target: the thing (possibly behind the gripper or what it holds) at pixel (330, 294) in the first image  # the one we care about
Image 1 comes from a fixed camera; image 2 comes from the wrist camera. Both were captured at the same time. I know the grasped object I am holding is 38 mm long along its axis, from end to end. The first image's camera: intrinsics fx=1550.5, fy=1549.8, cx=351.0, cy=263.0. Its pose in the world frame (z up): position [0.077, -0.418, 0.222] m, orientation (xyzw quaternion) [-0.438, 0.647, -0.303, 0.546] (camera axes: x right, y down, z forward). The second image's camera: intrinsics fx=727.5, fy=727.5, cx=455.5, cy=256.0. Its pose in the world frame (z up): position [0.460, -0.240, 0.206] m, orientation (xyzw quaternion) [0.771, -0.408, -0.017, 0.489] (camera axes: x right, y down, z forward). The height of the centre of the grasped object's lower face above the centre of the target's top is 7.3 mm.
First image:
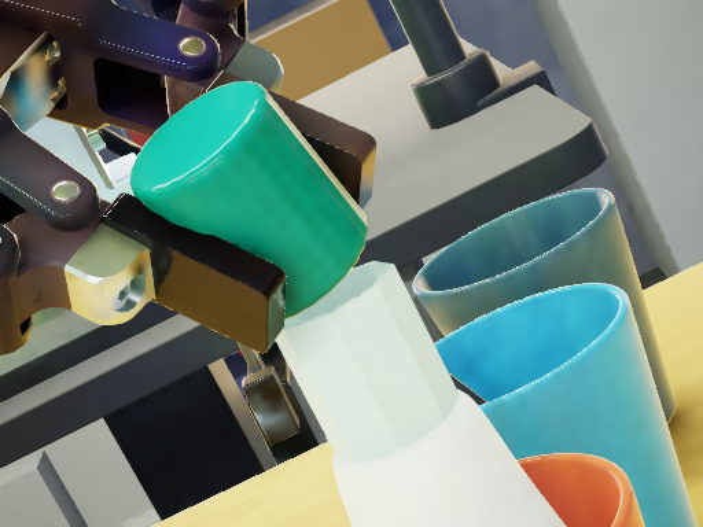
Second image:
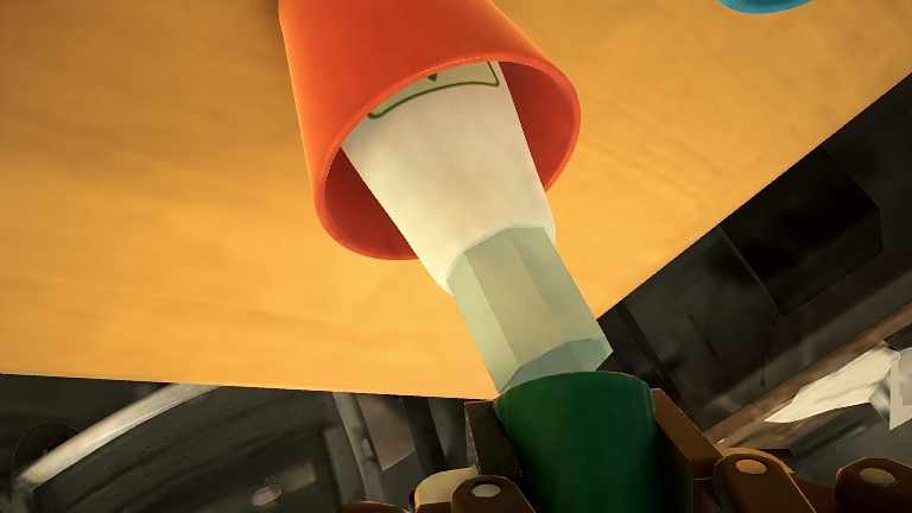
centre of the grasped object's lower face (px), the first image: (301, 267)
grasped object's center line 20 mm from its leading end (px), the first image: (246, 199)
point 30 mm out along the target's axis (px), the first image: (264, 166)
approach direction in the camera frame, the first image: [0.44, 0.87, 0.22]
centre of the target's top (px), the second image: (556, 372)
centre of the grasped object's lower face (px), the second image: (570, 395)
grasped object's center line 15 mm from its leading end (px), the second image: (579, 464)
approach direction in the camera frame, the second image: [-0.37, -0.77, 0.52]
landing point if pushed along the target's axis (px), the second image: (555, 367)
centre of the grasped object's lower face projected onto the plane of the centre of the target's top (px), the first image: (317, 298)
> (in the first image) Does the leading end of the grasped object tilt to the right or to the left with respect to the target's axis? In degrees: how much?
10.4 degrees right
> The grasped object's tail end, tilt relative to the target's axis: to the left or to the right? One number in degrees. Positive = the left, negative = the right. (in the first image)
10.4
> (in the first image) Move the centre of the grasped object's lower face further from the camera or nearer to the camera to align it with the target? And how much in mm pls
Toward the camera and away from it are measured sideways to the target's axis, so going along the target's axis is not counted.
2 mm nearer
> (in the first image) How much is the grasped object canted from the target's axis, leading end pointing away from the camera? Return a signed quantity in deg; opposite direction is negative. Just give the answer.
16.4
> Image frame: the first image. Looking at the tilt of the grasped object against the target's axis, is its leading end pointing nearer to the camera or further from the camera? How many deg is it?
16.4 degrees further
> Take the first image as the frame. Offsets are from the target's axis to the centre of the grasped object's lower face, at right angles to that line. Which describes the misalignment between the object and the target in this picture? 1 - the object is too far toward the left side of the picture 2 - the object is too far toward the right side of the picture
1
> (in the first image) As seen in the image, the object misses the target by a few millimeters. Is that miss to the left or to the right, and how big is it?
To the left, 3 mm
